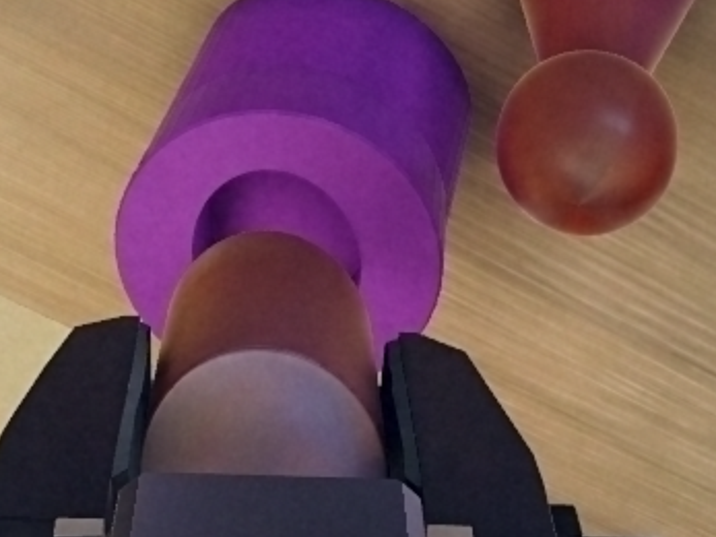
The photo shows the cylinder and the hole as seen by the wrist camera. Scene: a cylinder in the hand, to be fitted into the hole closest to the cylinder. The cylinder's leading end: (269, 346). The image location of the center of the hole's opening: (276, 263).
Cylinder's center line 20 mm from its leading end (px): (267, 408)
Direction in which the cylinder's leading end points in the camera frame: [-0.03, -0.40, 0.92]
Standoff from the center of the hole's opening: 47.3 mm
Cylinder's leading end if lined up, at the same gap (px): (235, 405)
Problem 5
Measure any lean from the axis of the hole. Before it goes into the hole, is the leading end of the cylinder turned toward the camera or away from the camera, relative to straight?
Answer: away
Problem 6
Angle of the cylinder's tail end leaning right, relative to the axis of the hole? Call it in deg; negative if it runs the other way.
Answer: 6.0
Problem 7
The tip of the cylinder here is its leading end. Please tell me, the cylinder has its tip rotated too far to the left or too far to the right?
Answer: Too far to the left.
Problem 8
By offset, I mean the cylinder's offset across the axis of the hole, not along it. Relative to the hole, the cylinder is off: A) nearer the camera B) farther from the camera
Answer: A
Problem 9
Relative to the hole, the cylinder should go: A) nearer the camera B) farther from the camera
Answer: B
